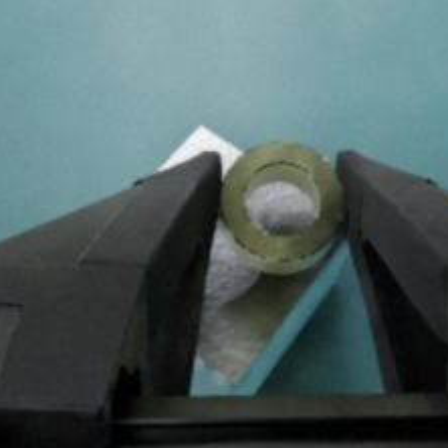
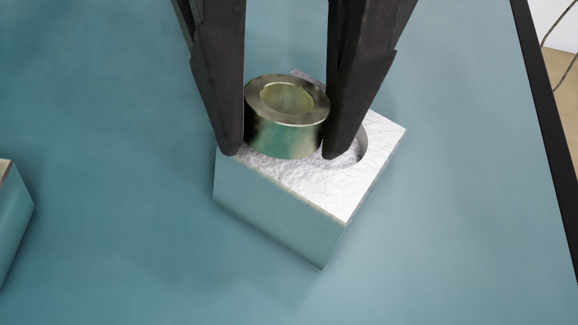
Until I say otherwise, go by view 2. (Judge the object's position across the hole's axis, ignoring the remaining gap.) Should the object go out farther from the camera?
Yes
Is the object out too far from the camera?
No
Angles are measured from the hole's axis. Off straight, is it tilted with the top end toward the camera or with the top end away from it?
Top away
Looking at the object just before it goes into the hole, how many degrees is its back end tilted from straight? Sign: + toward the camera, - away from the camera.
-12°
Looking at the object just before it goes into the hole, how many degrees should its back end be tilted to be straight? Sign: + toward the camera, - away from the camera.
+12°
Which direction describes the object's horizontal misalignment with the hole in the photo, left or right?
Left
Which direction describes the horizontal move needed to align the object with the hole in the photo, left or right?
Right
